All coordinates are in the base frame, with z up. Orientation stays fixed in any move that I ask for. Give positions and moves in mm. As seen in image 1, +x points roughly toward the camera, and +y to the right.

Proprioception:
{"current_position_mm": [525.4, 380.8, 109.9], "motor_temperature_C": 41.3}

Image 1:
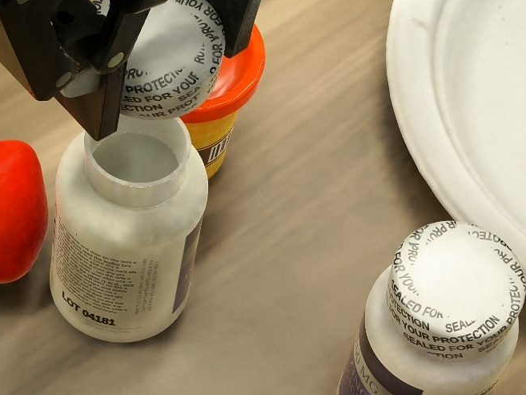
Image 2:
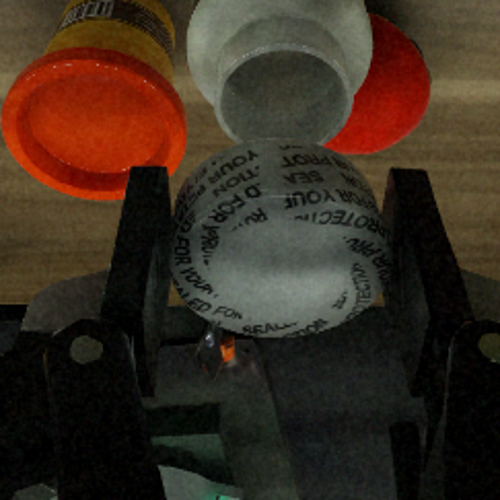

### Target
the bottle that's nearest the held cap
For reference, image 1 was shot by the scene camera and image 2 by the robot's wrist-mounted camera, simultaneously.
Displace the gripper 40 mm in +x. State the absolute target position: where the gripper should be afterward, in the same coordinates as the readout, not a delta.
[565.4, 380.8, 109.9]
